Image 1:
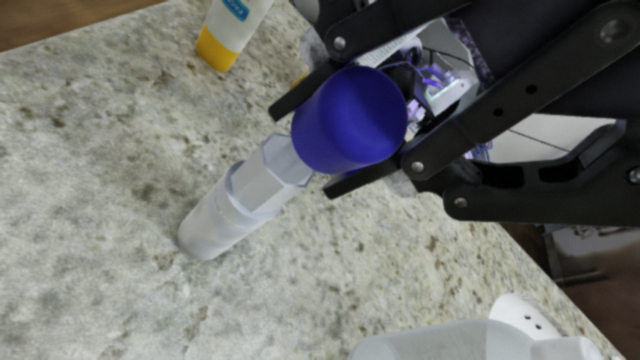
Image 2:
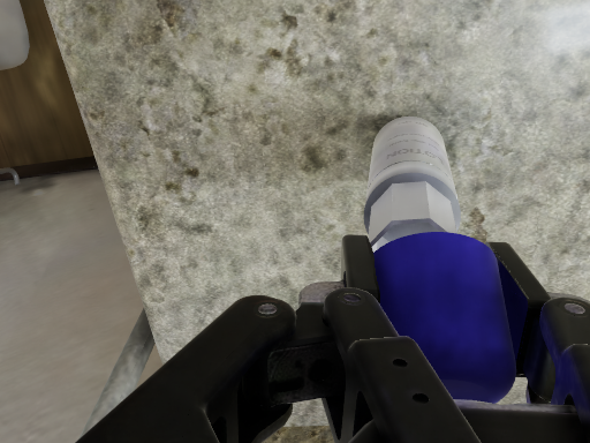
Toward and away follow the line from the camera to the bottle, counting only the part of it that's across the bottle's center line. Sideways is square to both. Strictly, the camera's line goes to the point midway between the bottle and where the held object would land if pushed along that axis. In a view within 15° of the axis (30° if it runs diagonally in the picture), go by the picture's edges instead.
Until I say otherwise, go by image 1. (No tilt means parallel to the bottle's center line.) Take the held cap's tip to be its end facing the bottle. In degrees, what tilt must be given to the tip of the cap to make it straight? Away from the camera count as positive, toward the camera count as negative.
-27°
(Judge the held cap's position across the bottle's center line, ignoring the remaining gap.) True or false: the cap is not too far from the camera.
False
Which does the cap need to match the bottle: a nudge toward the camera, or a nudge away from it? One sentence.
It needs a nudge toward the camera.
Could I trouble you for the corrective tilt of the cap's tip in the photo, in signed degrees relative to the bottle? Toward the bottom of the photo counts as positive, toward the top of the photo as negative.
+5°
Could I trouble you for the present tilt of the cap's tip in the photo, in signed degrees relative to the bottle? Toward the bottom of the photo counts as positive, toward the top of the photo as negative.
-5°
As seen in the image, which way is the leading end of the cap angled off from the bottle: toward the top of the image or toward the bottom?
top
